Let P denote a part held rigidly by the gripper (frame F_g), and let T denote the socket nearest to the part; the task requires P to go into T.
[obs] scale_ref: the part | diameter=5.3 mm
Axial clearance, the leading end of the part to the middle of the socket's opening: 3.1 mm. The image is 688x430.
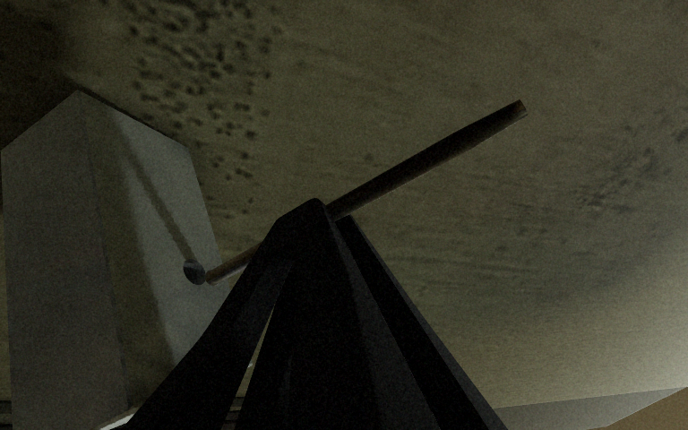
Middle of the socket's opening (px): (194, 271)
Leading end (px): (210, 278)
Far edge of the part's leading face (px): (216, 275)
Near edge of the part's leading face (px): (204, 282)
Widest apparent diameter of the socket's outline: 29 px
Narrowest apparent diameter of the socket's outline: 19 px
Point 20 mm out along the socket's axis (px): (245, 242)
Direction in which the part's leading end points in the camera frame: [-0.80, 0.43, 0.43]
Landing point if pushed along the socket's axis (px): (203, 283)
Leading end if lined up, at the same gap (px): (202, 267)
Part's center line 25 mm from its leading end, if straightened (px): (275, 242)
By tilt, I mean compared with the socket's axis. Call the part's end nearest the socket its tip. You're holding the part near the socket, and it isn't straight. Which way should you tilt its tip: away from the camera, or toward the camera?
toward
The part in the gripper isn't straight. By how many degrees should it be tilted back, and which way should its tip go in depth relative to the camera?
14°, tip toward the camera
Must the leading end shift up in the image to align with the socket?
Yes
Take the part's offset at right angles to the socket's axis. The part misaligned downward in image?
Yes
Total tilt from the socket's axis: 14 deg
